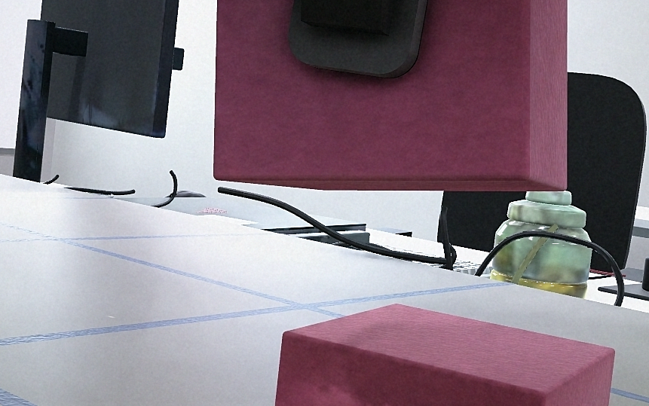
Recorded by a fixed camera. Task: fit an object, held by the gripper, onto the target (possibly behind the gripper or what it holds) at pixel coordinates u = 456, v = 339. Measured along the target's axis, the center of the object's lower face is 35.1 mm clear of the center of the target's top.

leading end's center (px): [405, 186]
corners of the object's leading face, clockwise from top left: [211, 180], [528, 180], [567, 191], [320, 190]
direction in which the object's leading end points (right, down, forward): [-0.02, 1.00, -0.05]
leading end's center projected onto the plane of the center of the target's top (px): [385, 359]
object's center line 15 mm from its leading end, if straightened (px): [413, 111]
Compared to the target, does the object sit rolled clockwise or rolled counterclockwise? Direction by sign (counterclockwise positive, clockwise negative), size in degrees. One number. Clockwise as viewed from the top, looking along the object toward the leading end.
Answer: 9
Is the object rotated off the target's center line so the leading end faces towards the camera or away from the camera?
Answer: towards
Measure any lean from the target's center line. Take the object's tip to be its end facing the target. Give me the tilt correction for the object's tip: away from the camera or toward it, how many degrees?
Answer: Away from the camera, 5°
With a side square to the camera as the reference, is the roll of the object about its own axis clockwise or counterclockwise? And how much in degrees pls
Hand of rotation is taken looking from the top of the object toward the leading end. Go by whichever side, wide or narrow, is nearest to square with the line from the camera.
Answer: 15 deg clockwise
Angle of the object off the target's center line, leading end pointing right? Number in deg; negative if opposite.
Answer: 6
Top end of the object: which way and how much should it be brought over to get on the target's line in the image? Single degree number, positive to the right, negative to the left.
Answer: 6°
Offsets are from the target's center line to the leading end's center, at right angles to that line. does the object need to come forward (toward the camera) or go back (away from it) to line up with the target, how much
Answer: back, 28.4 mm
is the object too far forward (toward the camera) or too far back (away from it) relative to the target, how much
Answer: too far forward, 28.4 mm
